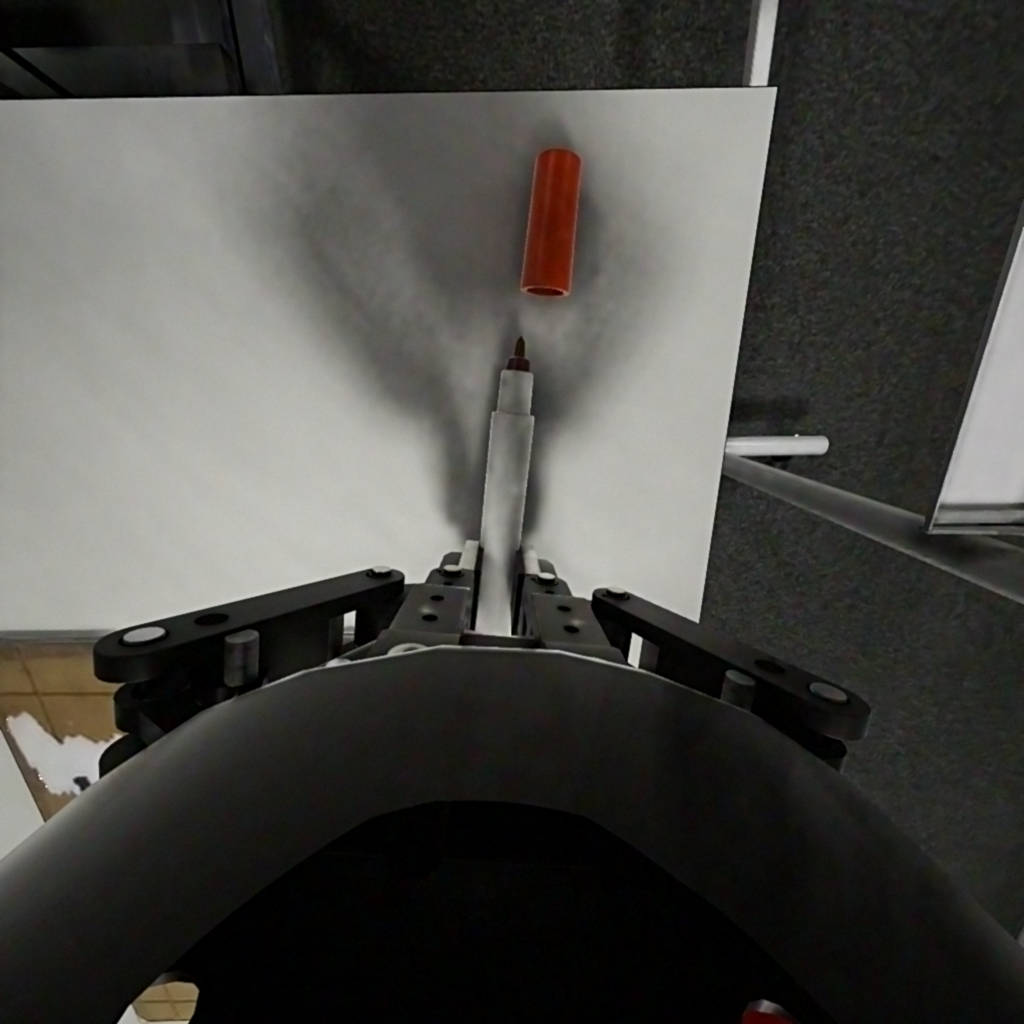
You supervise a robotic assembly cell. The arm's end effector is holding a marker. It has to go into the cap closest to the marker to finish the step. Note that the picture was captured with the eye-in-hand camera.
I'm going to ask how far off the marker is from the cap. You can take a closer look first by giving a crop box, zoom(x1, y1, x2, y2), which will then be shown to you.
zoom(450, 280, 610, 440)
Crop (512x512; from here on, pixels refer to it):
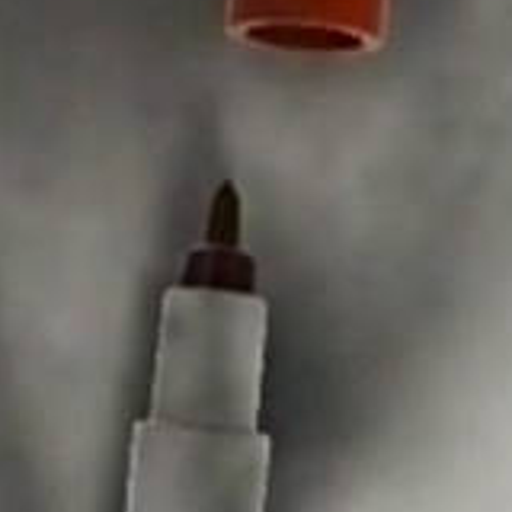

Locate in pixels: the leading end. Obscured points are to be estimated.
(228, 177)

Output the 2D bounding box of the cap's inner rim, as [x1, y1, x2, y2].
[247, 24, 361, 51]

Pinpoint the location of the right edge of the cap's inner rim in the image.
(361, 43)

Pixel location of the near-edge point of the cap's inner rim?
(306, 25)

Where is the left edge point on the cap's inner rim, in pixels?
(246, 32)

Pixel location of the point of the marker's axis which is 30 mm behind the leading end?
(198, 465)

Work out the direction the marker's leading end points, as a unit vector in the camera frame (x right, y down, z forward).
[0.10, -0.97, -0.21]

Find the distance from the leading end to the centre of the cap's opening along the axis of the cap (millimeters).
14.1 mm

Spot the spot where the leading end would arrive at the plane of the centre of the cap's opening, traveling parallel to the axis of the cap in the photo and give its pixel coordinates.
(242, 28)

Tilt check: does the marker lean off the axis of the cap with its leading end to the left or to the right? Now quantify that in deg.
Right, 1 deg

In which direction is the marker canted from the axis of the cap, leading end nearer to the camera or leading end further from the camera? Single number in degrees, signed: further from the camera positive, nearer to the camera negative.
+5

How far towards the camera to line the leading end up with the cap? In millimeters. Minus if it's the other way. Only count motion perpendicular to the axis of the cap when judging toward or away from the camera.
-1.8
